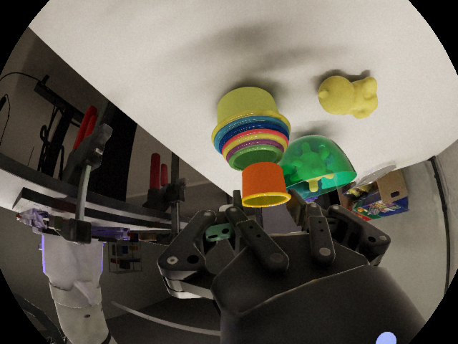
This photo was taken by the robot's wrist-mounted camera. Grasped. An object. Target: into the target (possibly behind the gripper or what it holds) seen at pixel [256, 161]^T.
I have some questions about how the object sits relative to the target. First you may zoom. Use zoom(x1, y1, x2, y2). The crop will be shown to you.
zoom(200, 110, 310, 220)
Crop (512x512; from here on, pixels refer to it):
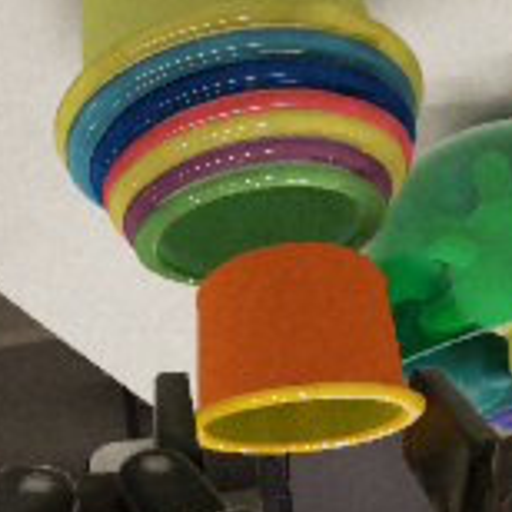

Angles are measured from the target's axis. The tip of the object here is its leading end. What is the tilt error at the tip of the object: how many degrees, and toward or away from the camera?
3° away from the camera

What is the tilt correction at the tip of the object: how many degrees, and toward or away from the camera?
3° toward the camera

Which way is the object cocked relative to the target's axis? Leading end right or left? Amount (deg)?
3 degrees right

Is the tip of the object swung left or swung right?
It's swung right.

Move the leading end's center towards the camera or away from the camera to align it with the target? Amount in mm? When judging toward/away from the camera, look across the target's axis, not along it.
10.3 mm towards

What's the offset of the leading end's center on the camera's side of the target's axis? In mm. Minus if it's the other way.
-10.3
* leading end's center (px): (289, 279)
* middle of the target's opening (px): (262, 240)
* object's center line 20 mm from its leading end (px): (298, 364)
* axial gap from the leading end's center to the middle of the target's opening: 5.8 mm
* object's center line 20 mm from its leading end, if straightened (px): (303, 365)
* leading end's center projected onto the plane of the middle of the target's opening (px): (284, 255)
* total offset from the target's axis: 11.2 mm
